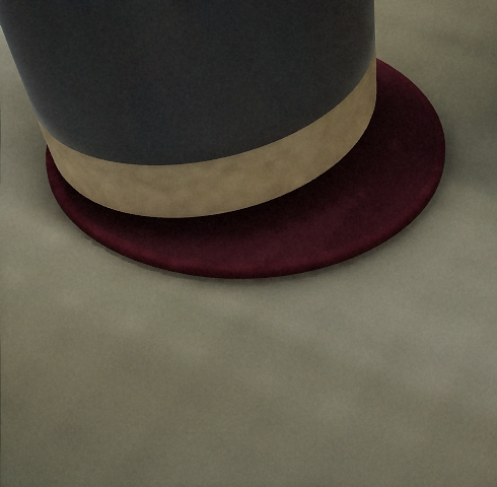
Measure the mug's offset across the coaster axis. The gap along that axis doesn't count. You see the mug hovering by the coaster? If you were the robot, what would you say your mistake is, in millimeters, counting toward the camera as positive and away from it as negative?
-1.6 mm
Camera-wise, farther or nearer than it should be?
Farther
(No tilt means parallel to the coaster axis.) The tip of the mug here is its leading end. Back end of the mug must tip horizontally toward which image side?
Right
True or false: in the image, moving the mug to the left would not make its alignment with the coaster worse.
False
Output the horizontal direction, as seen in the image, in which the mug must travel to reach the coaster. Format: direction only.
right
